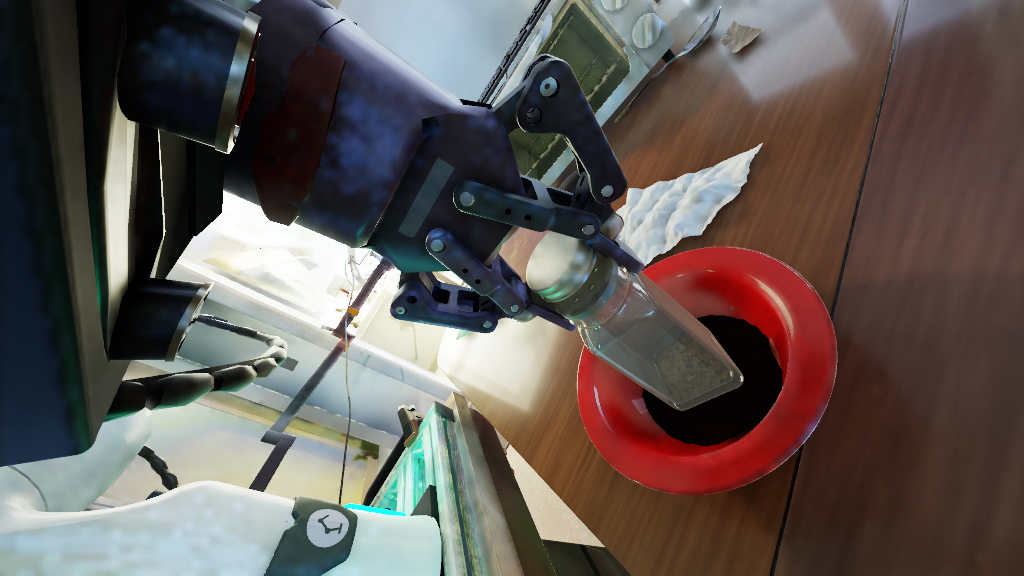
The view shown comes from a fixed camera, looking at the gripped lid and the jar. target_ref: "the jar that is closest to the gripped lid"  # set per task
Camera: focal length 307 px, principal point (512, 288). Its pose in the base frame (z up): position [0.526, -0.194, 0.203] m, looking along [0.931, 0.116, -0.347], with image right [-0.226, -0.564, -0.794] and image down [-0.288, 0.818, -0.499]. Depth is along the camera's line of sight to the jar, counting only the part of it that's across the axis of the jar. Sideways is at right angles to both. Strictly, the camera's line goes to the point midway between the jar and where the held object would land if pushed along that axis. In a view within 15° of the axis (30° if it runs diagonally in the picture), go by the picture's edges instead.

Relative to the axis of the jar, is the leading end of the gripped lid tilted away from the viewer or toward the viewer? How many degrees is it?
away, 5 degrees
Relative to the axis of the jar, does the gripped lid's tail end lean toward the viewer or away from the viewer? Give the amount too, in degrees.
toward, 5 degrees
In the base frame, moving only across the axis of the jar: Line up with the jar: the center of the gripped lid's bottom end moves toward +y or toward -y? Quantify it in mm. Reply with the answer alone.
+y, 3 mm
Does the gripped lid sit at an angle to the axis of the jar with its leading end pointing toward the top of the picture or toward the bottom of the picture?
up
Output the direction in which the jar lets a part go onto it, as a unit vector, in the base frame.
[0.00, 0.00, -1.00]
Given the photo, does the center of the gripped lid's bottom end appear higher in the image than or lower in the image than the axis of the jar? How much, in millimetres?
higher, 2 mm
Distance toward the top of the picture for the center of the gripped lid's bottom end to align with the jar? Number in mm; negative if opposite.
-2
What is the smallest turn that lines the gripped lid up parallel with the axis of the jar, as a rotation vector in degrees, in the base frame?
[3, 5, 0]
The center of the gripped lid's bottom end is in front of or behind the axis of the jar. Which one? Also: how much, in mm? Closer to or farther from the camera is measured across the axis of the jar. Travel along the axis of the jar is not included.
behind, 15 mm
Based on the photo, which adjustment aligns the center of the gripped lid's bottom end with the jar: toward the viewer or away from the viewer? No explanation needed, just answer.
toward
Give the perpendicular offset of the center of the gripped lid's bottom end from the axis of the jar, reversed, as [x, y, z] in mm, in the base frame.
[-14.6, 2.7, 0.0]
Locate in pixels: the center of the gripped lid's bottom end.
(565, 267)
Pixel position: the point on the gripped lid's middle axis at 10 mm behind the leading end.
(552, 259)
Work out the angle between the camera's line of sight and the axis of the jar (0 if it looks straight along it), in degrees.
60 degrees
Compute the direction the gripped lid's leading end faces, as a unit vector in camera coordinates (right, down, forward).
[0.80, 0.43, 0.42]
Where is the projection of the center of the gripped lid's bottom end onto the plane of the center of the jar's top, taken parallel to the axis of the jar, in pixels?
(571, 271)
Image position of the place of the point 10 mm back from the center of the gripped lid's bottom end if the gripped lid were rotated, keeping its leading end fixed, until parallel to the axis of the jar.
(552, 257)
